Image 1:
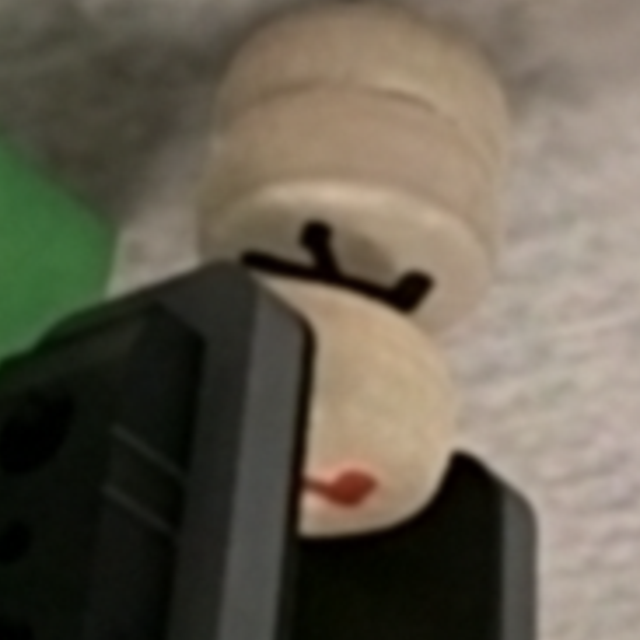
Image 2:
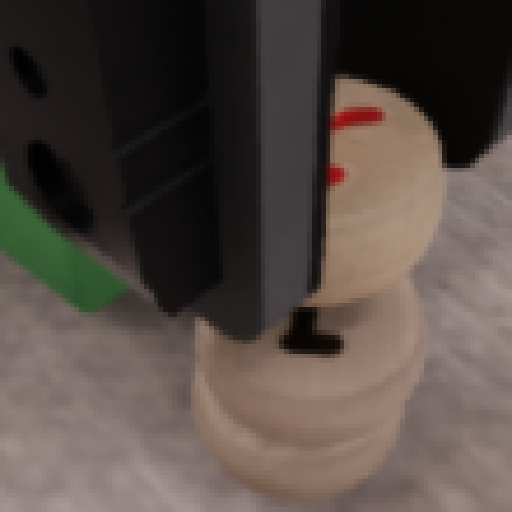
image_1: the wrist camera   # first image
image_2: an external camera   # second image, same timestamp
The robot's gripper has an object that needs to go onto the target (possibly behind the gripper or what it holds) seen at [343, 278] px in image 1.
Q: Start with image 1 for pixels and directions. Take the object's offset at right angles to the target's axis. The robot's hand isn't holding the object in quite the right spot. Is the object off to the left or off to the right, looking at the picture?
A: It's off to the left.
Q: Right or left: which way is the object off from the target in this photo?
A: It's off to the left.
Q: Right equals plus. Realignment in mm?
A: 3 mm
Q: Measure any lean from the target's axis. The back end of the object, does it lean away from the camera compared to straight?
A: Yes
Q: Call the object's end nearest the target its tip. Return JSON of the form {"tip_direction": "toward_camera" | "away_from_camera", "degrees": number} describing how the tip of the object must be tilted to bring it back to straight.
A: {"tip_direction": "away_from_camera", "degrees": 3}
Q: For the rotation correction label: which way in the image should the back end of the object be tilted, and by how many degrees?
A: Right, 3°
